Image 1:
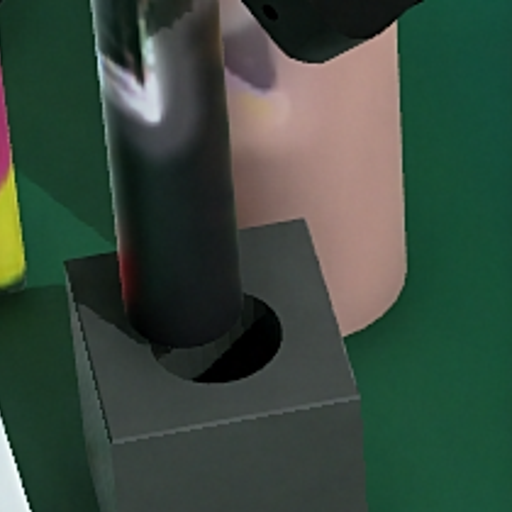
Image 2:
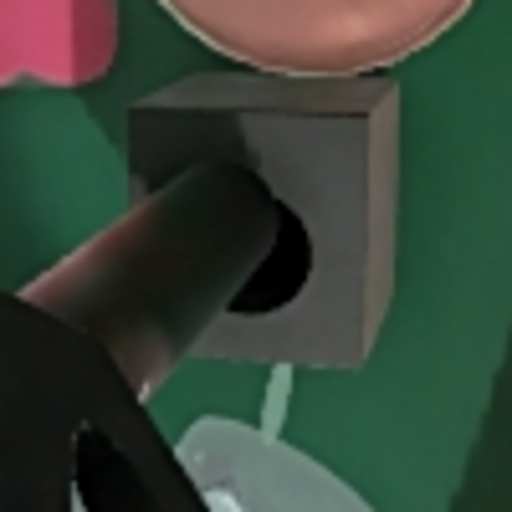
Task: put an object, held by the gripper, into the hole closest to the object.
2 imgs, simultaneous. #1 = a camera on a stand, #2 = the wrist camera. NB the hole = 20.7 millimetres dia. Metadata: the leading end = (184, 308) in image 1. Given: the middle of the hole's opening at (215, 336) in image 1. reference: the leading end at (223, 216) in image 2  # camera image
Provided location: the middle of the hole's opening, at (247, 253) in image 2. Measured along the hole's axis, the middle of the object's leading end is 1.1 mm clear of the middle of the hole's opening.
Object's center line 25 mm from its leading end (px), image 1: (173, 192)
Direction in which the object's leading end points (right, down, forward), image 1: [0.02, 0.69, 0.72]
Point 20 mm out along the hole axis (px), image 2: (218, 287)
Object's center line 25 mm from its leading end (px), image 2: (182, 255)
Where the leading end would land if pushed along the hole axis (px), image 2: (225, 214)
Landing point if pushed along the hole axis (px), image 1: (185, 313)

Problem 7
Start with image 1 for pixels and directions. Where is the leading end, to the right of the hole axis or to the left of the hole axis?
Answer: Left

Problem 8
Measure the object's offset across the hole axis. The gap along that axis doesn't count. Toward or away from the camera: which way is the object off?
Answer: Away from the camera

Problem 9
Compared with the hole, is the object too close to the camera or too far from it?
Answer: Too far

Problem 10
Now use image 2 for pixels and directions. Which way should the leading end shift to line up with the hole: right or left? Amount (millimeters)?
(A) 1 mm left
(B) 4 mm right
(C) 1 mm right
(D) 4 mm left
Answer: B

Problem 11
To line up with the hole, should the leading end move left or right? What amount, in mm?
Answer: 4 mm right

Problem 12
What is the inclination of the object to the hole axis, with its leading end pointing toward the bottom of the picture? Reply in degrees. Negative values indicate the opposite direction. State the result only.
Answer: 0

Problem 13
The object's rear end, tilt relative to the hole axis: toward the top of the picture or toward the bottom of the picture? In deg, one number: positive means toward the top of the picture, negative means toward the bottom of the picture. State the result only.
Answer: 0
